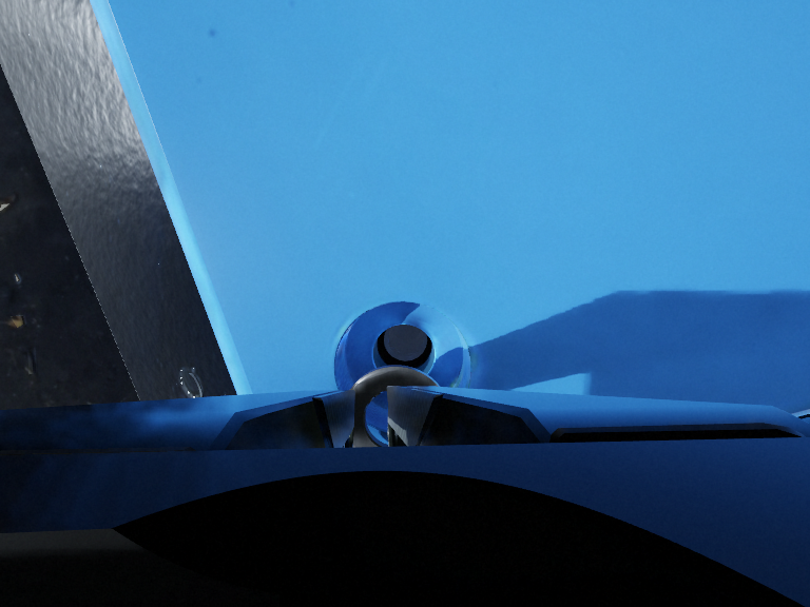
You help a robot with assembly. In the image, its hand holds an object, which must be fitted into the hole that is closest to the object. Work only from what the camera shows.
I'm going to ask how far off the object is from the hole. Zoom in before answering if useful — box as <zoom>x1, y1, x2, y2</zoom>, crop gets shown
<zoom>270, 227, 650, 607</zoom>
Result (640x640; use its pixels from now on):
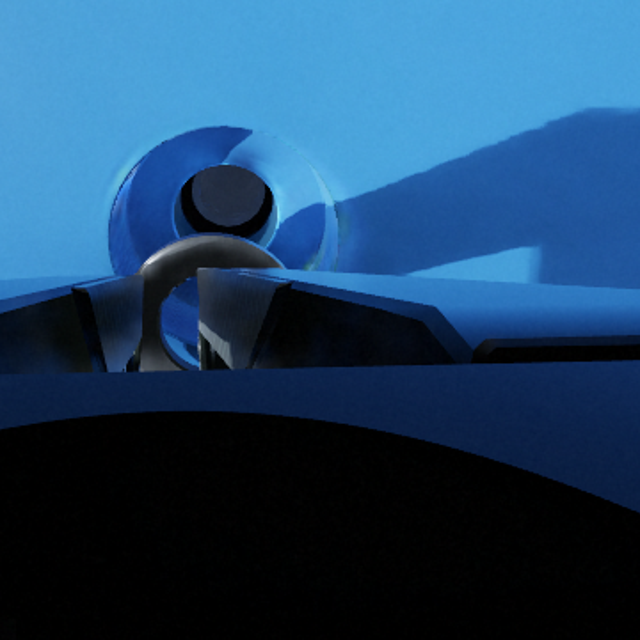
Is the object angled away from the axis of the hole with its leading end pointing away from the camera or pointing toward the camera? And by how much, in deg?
Toward, 0.1 degrees
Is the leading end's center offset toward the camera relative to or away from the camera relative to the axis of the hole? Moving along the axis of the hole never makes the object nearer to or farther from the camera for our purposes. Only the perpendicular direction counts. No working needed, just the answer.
Away
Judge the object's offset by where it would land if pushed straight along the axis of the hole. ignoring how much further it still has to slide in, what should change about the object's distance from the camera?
make it closer
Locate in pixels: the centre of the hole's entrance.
(223, 240)
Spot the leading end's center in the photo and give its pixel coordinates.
(213, 319)
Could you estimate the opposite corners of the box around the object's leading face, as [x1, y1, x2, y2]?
[123, 232, 303, 403]
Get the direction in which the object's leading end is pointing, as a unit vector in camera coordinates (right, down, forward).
[0.03, -0.13, 0.99]
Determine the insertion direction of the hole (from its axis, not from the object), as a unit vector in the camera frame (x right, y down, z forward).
[0.02, -0.13, 0.99]
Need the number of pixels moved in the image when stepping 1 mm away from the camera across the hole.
5.5
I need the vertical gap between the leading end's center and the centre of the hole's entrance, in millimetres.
6 mm
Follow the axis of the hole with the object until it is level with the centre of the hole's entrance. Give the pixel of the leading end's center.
(214, 302)
